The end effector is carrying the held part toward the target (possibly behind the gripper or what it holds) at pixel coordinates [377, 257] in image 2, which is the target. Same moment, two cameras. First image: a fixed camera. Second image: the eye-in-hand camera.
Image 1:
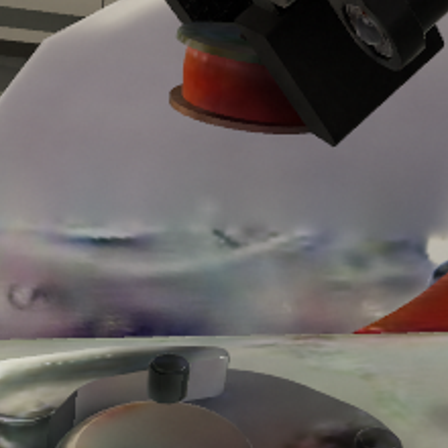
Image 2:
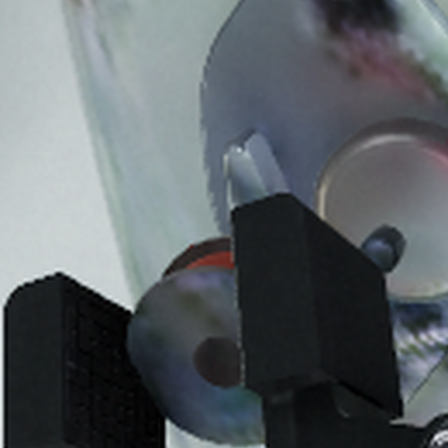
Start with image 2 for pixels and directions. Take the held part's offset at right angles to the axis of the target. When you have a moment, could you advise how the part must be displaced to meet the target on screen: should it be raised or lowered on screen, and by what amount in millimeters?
Lowered, 7.0 mm
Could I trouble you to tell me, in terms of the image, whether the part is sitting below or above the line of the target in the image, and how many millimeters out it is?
Above, 7.0 mm
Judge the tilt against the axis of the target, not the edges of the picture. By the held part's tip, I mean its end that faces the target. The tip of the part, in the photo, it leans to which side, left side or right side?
left
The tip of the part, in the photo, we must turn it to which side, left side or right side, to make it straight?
right
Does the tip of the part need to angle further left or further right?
Further right
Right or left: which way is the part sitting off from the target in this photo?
left
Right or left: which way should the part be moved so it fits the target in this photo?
right
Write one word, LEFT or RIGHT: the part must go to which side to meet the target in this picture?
RIGHT
